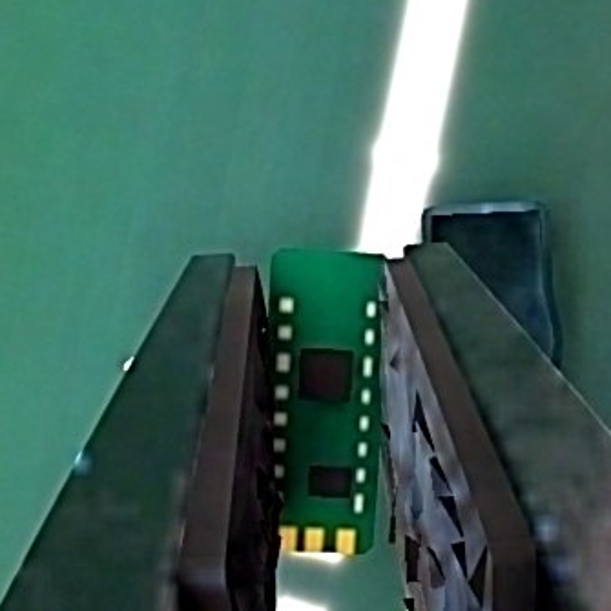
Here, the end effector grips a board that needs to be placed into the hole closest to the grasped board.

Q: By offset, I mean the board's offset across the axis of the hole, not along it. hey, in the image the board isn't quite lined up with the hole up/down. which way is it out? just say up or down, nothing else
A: down

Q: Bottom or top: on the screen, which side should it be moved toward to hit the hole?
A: top

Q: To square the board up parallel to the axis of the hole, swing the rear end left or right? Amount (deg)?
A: Left, 14°

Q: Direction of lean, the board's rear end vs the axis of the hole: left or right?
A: Right

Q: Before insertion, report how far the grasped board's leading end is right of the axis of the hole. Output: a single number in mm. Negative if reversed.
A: -15

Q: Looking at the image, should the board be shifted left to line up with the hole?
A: No

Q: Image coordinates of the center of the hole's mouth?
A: (490, 344)

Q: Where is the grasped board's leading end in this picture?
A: (323, 404)

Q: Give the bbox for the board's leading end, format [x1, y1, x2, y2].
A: [257, 247, 390, 550]

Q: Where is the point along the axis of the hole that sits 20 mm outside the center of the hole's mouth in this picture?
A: (484, 376)

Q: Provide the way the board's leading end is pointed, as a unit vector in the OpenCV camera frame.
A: [0.00, -0.03, 1.00]

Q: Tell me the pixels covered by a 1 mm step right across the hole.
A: 8.4
